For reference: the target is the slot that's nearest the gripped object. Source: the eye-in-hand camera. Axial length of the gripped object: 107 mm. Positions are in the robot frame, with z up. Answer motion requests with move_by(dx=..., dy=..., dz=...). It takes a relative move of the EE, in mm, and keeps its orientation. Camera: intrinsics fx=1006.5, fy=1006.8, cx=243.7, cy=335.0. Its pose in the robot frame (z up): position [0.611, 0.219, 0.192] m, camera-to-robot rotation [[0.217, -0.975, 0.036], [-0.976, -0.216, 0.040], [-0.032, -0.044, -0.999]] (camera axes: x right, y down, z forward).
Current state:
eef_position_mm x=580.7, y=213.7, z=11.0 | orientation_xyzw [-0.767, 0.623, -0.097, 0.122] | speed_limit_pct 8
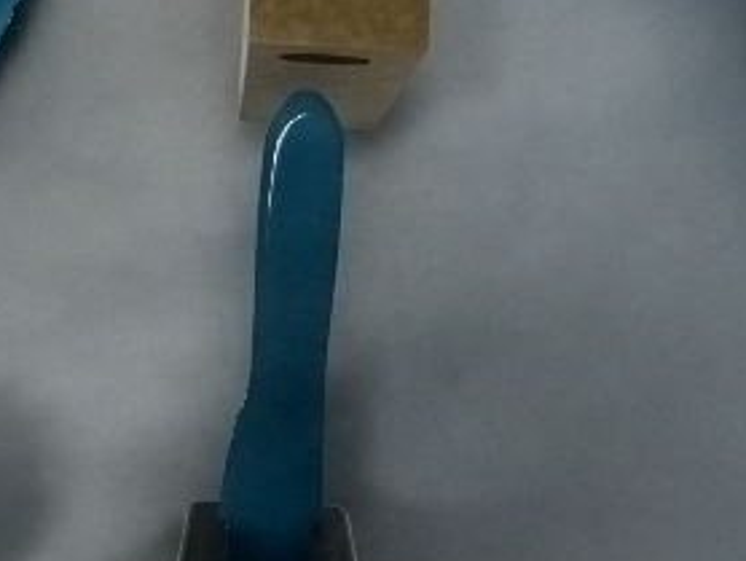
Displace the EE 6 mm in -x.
move_by(dx=-6.0, dy=0.0, dz=0.0)
